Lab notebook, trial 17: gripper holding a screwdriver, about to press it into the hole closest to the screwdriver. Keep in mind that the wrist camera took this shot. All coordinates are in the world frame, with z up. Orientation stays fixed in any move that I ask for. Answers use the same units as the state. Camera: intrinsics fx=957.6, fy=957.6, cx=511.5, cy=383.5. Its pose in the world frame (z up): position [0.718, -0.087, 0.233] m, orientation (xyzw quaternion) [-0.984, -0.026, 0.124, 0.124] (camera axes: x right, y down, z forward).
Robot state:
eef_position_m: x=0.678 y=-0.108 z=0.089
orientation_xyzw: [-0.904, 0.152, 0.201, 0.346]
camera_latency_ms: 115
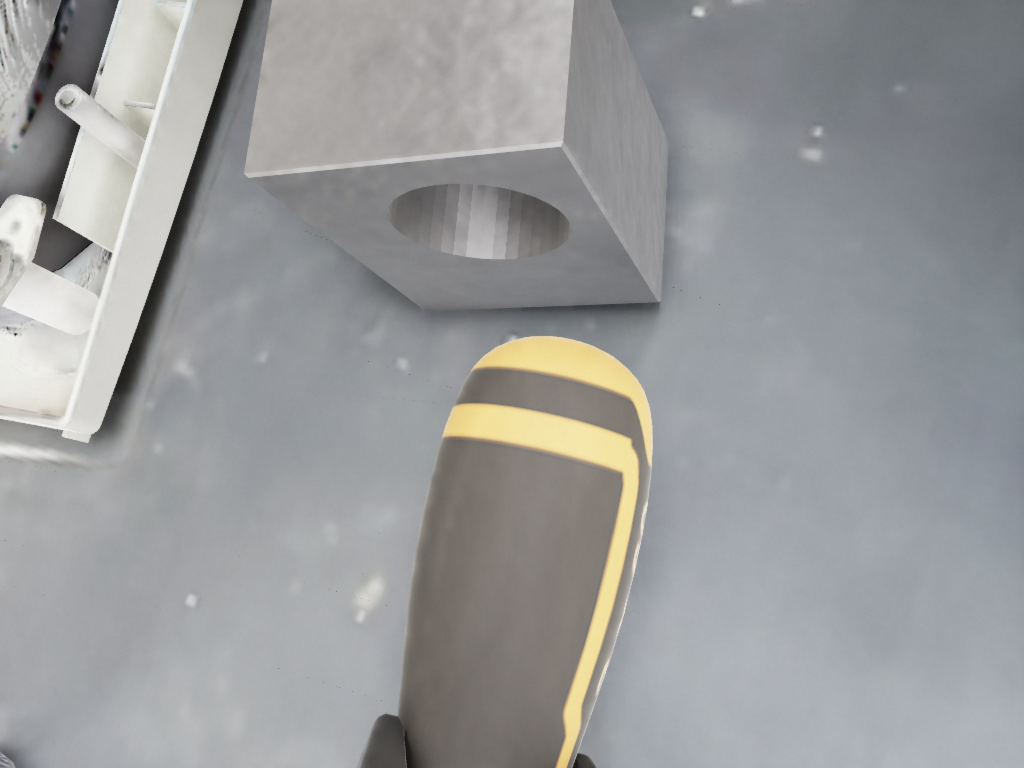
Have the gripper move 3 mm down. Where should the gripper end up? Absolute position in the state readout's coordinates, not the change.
x=0.678 y=-0.108 z=0.086
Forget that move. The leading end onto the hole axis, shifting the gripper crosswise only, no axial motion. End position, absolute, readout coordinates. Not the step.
x=0.655 y=-0.108 z=0.070
